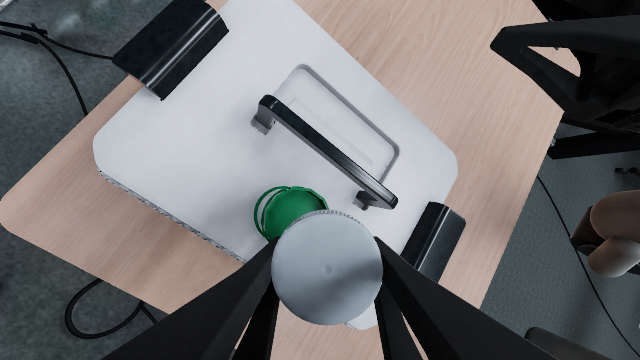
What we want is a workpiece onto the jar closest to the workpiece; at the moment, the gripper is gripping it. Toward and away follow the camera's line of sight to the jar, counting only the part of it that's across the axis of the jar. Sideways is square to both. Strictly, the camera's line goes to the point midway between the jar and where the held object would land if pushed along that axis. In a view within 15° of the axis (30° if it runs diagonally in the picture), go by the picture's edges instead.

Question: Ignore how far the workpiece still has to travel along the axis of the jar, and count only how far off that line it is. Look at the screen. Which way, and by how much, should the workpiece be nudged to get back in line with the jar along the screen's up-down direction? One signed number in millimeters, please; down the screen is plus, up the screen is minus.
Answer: -9 mm

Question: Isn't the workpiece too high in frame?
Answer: No

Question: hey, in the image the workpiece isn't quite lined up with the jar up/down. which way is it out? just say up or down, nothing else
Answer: down

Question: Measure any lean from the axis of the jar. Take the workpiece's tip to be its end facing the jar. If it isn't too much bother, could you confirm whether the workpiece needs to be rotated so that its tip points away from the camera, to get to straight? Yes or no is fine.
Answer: No

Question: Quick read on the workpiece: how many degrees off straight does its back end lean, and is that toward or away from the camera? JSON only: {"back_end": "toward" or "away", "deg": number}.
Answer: {"back_end": "toward", "deg": 16}

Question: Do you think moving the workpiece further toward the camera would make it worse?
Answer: No

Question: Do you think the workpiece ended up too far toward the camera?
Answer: No

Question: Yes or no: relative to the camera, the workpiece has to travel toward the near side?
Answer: Yes

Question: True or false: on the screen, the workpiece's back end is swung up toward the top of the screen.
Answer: False

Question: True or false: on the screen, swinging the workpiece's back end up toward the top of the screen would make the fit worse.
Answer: False

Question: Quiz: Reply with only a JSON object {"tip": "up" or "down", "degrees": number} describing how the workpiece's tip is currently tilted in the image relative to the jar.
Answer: {"tip": "up", "degrees": 14}
